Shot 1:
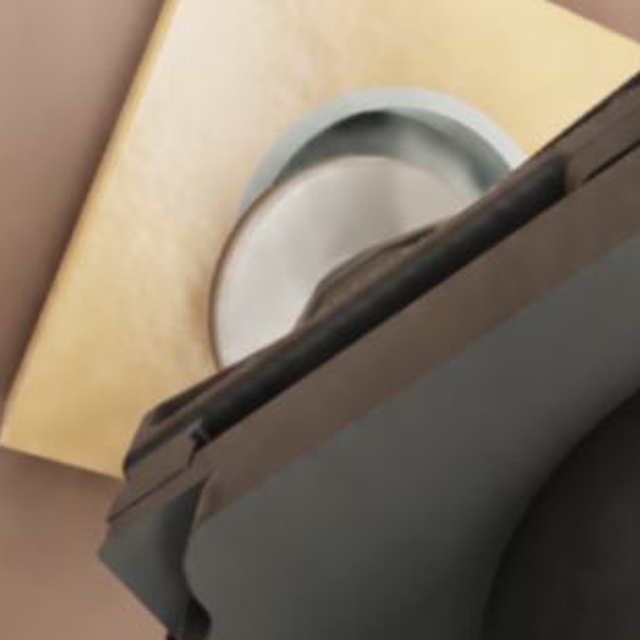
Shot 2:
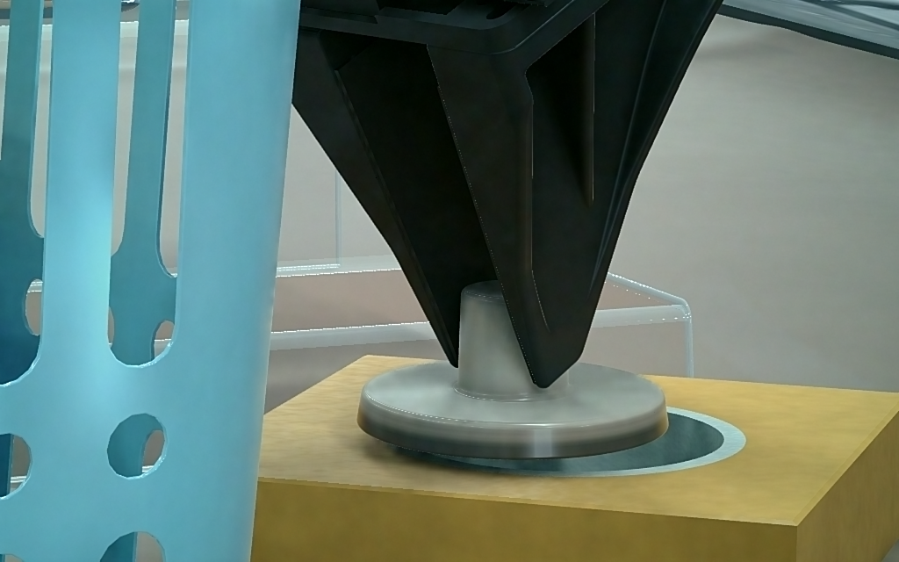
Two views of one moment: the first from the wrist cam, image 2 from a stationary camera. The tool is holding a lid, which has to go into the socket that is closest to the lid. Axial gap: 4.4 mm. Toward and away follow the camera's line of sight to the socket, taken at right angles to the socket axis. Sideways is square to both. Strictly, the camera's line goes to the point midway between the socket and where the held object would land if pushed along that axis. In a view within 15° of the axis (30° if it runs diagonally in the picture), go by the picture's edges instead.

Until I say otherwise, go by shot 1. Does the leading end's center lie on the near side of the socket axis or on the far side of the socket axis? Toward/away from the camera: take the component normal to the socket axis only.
near side
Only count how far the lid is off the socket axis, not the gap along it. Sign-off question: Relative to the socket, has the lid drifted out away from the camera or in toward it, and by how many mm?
In toward the camera, 7.1 mm
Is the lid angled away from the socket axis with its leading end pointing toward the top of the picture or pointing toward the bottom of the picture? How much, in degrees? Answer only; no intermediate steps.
up, 1 deg
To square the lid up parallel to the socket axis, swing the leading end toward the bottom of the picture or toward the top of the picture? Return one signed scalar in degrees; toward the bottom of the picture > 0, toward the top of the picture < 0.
+1
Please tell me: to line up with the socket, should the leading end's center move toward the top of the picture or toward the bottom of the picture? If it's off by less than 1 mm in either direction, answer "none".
up
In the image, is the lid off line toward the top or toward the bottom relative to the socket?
Toward the bottom
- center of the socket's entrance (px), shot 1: [401, 260]
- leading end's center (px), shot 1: [360, 307]
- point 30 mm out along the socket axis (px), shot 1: [465, 278]
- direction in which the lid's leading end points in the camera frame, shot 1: [-0.28, 0.05, 0.96]
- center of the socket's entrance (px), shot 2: [562, 435]
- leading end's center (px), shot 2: [512, 422]
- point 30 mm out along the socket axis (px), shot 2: [565, 287]
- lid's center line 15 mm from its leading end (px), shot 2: [513, 348]
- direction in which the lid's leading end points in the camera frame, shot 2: [-0.01, 0.98, 0.19]
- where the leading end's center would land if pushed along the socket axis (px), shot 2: [512, 444]
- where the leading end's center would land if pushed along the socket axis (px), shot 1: [353, 304]
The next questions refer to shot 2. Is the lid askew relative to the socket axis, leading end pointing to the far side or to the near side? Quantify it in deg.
far side, 1 deg
